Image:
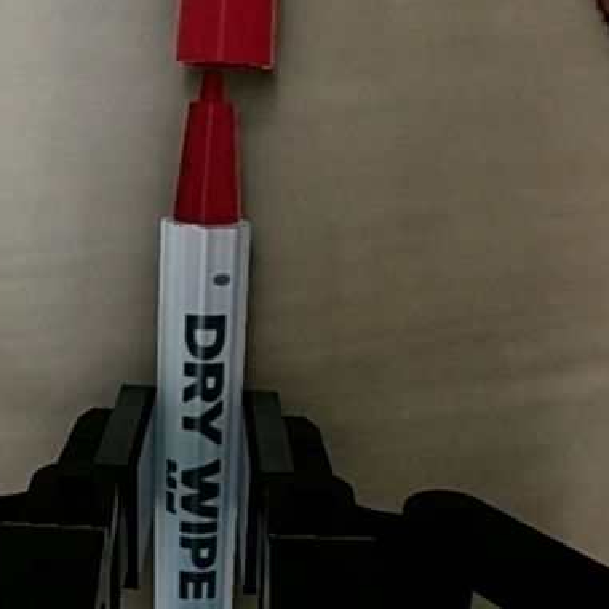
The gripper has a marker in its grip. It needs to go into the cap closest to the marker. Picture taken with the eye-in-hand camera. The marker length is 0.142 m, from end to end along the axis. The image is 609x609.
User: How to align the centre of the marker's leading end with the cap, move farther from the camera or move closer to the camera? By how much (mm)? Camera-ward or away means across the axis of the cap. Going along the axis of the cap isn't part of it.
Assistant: Hard to tell from this view: somewhere between 13.0 mm closer and 10.0 mm farther. A closer look or another angle would help.

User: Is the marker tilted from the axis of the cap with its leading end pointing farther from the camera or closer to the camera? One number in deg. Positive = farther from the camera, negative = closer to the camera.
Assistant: 0.2

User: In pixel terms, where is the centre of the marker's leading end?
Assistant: [212, 72]

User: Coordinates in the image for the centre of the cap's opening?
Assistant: [223, 64]

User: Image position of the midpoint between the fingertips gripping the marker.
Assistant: [197, 450]

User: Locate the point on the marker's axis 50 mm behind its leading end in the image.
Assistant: [200, 354]

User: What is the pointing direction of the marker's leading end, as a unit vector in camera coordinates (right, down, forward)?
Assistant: [0.05, -0.99, -0.14]

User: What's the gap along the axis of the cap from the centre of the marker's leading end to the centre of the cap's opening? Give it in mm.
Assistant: 1.4 mm

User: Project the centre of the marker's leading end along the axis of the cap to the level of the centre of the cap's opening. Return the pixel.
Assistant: [213, 64]

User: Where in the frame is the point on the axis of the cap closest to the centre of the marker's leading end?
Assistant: [222, 72]

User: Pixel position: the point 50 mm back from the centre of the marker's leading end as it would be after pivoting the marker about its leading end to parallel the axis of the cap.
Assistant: [198, 354]
